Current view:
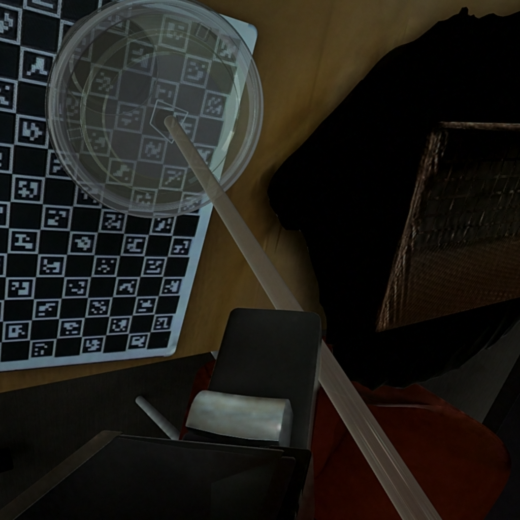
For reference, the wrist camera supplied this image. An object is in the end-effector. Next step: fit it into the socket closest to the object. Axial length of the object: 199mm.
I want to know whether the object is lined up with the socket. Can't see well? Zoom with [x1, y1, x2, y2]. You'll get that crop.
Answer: [100, 60, 200, 160]
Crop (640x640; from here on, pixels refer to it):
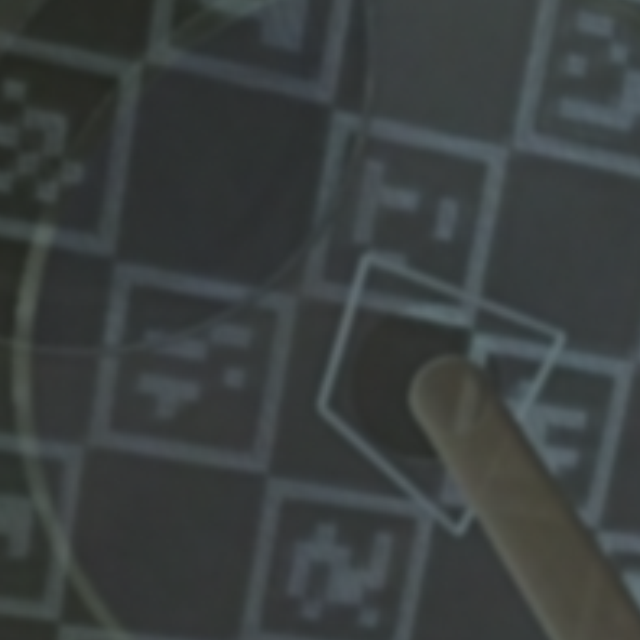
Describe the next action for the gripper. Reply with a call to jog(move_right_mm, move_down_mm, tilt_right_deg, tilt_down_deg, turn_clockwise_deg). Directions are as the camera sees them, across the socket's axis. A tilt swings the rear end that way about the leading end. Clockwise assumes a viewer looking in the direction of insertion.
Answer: jog(0.0, 0.1, 4, -5, 0)
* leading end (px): (451, 396)
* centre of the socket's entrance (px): (448, 395)
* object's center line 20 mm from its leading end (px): (521, 507)
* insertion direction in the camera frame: [-0.44, -0.50, 0.75]
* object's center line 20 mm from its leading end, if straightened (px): (540, 478)
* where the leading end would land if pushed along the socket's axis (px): (448, 393)
